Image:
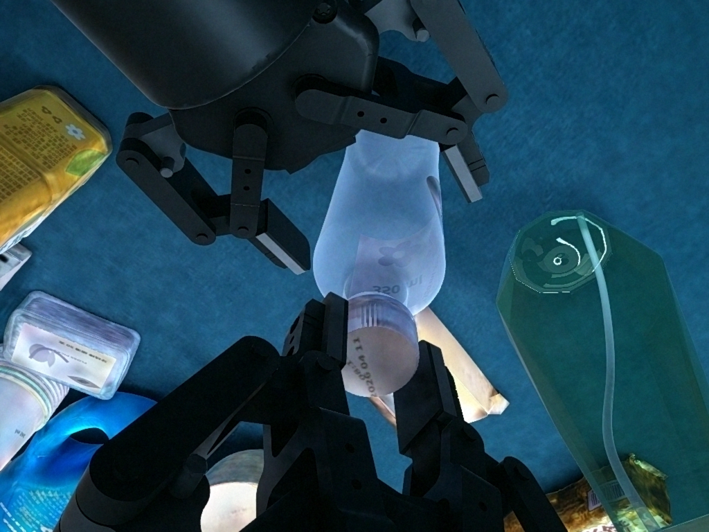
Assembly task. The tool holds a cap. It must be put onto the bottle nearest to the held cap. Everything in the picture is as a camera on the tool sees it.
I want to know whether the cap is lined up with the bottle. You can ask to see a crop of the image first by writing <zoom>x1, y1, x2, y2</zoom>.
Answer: <zoom>310, 270, 430, 390</zoom>
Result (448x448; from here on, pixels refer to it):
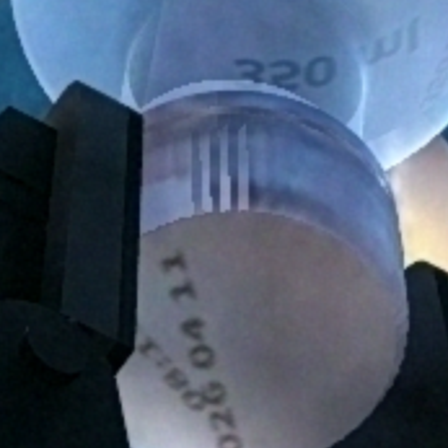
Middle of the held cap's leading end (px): [229, 234]
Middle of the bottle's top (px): [233, 181]
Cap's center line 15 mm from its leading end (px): [237, 328]
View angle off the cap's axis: 35°
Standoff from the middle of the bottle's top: 6 mm
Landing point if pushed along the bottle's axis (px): [232, 197]

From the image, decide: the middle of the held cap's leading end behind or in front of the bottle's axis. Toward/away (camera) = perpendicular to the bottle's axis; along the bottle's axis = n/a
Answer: Behind

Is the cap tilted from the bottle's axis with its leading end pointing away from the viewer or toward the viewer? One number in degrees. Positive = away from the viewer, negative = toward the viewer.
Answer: 6

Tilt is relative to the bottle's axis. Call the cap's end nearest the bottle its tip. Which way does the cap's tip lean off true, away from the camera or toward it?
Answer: Away

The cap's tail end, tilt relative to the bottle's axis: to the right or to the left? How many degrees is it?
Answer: Right, 5°

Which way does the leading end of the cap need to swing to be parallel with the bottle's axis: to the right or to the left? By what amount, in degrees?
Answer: Right, 5°
